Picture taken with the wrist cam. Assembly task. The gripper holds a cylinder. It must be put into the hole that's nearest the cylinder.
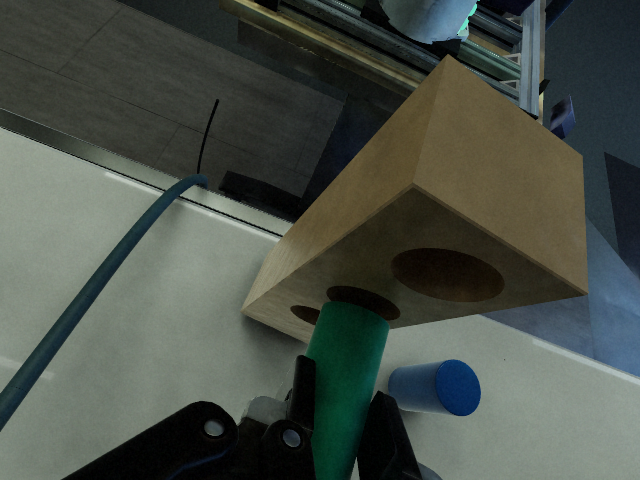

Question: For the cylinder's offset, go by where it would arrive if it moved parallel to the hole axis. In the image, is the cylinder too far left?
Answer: Yes

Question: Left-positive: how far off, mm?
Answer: 1 mm

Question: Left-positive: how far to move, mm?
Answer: -1 mm

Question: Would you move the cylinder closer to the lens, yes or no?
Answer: Yes

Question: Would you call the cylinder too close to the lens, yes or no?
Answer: No
